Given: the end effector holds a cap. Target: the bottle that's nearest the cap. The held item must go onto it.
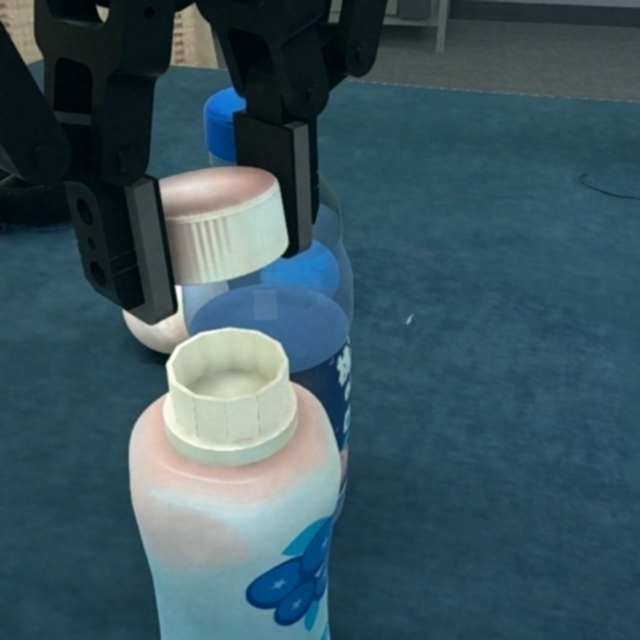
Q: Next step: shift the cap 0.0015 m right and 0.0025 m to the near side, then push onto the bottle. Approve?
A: Not yet. Swing the cap's back end 6° right and 10° to the near side, pivoting on its leading end. Then make that move, and guide it straight on.
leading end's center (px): [213, 254]
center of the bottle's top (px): [227, 362]
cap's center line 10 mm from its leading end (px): [205, 218]
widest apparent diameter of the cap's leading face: 154 px
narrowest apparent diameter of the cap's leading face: 54 px
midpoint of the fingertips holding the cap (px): [212, 256]
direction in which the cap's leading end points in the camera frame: [0.13, 0.89, 0.44]
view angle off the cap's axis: 70°
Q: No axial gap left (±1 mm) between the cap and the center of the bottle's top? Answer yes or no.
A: no
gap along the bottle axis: 0.0341 m
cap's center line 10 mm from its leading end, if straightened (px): [210, 220]
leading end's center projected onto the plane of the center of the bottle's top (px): [221, 357]
